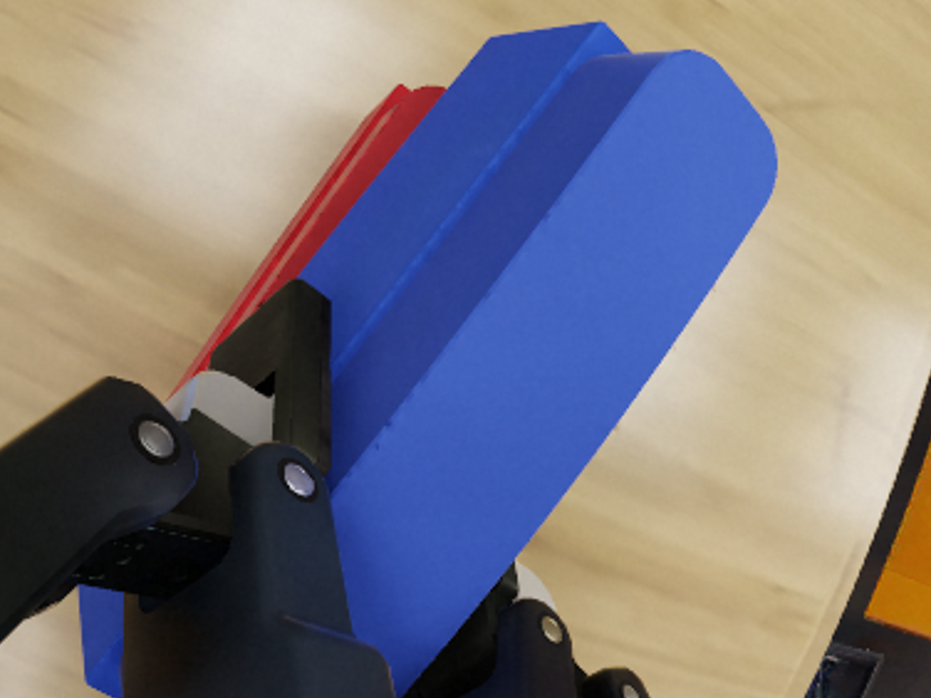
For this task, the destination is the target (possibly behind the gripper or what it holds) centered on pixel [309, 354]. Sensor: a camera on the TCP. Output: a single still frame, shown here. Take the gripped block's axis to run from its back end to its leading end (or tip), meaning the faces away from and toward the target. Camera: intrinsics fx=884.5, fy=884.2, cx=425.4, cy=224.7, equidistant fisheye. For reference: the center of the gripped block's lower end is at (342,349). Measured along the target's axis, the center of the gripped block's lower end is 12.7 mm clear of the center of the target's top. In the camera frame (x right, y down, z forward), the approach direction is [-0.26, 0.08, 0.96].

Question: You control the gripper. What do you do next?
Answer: Swing the gripped block's back end 7° left and 11° toward the top of the picture, pivoting on its leading end. Turn it 3° counterclockwise, as seen from its back end. Move the gripped block 4.4 mm left and 1.7 mm toward the bottom of the picture. Then guide it straight on.
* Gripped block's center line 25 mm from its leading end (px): (389,389)
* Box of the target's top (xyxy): [78, 66, 531, 641]
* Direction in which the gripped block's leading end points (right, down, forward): [-0.38, -0.12, 0.92]
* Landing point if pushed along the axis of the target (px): (331,345)
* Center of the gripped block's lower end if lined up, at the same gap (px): (318,359)
